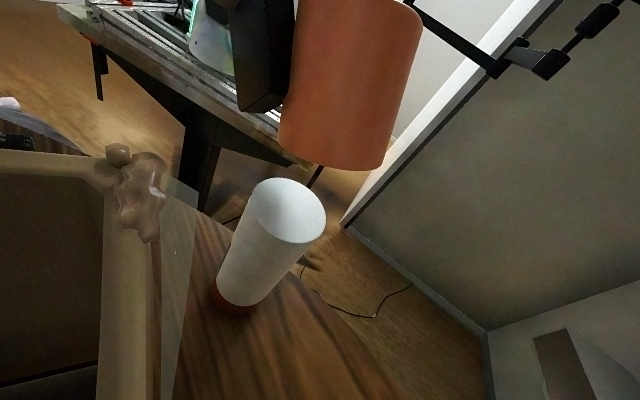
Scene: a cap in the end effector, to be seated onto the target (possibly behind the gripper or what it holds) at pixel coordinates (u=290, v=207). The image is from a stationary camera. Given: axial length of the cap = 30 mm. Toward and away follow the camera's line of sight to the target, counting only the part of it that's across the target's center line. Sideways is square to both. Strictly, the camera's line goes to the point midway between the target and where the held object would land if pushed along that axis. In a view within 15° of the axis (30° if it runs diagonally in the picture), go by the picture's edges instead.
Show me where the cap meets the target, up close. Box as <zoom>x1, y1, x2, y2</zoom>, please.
<zoom>190, 0, 560, 370</zoom>
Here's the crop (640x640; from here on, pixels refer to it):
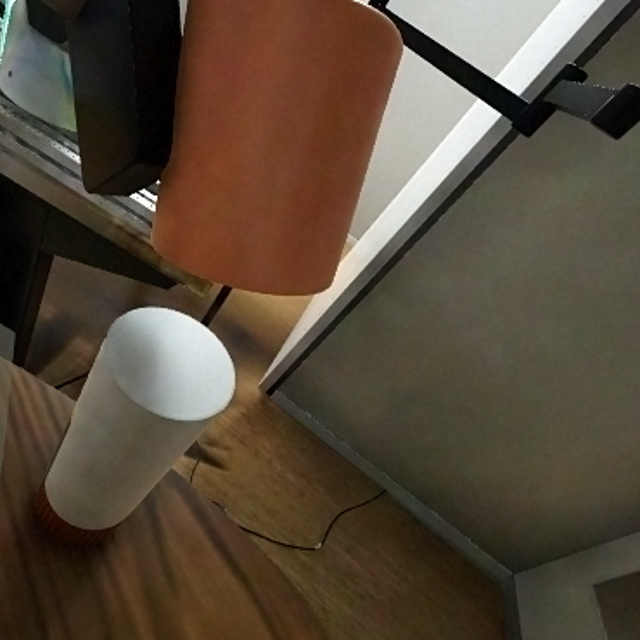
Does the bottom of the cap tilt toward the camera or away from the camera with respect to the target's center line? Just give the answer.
toward
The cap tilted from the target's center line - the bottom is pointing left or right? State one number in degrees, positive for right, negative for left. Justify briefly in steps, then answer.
Bottom at x=242, y=257
20 mm back along its center line: x=279, y=109
If it were straight, that would be at x=322, y=134
The difference has a component of 52.0 px left
At about 8.12 px/mm, that's 52.0 / 8.12 = 6.4 mm
Its tail end leans asin(6.4 / 20) = 19° that way, so its bottom points right
So: 19
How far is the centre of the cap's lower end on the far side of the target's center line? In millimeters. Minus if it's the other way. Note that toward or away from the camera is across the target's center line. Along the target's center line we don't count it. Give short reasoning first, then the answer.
Bottom at x=242, y=257, target at x=174, y=358
Gap along the axis ≈ 26.7 mm
Pushed straight on, it lands at x=175, y=360
Its miss has a component of 0.8 px toward the camera
Scale that way ≈ 3.78 px/mm
Offset = 0.8 / 3.78 = 0.2 mm
So: -0.2
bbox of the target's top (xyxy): [104, 307, 235, 420]
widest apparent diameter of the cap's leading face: 186 px
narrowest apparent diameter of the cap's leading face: 55 px
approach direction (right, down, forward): [-0.45, 0.60, 0.66]
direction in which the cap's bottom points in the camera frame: [-0.22, 0.85, 0.47]
